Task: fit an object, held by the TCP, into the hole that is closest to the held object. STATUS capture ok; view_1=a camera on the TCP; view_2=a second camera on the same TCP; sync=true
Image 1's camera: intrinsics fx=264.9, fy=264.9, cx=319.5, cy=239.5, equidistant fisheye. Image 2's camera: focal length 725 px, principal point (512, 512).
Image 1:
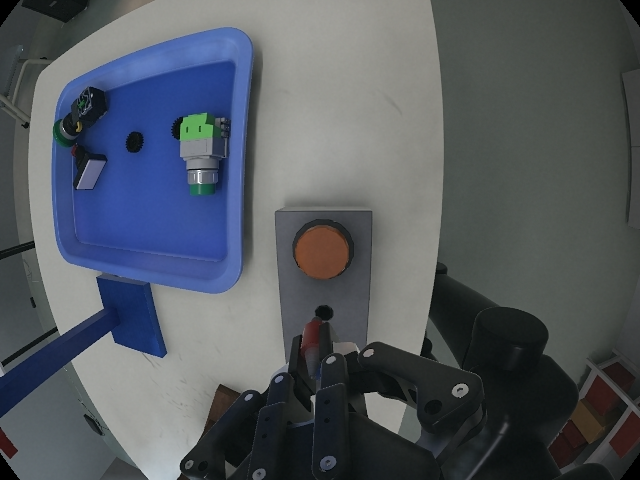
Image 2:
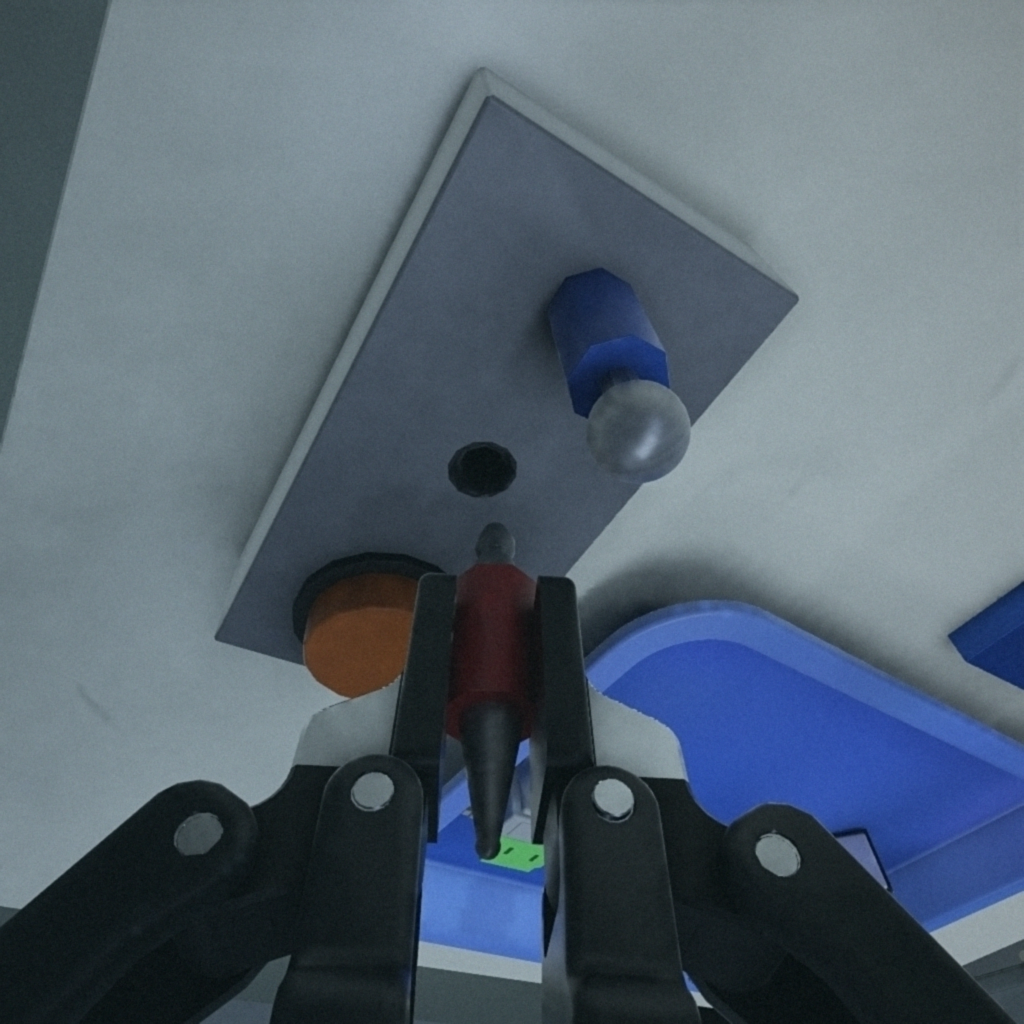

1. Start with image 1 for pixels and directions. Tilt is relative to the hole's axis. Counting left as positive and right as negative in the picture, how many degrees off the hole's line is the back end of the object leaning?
-3°
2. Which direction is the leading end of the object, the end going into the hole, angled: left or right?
left
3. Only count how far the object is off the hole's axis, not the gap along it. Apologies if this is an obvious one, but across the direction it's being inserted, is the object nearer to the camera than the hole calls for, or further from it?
nearer
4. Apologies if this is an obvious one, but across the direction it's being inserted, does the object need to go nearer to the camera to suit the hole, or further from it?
further
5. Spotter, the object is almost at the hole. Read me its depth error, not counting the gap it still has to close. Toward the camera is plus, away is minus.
+2.4 mm
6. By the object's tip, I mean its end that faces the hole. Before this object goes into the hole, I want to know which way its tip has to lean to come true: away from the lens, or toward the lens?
Toward the lens
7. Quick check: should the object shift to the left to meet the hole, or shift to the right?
It should shift to the right.
